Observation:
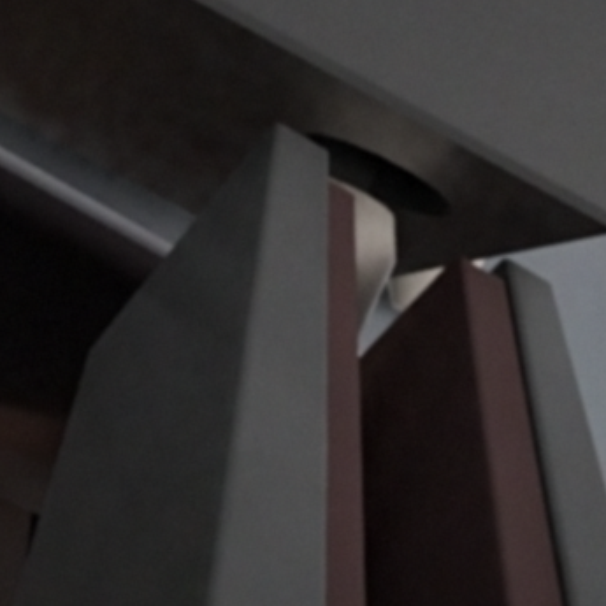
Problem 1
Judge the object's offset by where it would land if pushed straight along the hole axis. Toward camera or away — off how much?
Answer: 1.5 mm away from the camera.
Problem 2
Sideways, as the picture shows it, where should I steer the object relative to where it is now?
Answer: Further right
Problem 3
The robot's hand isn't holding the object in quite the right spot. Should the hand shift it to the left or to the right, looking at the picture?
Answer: It should shift it to the right.
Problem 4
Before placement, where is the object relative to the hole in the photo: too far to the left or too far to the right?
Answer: It's too far to the left.
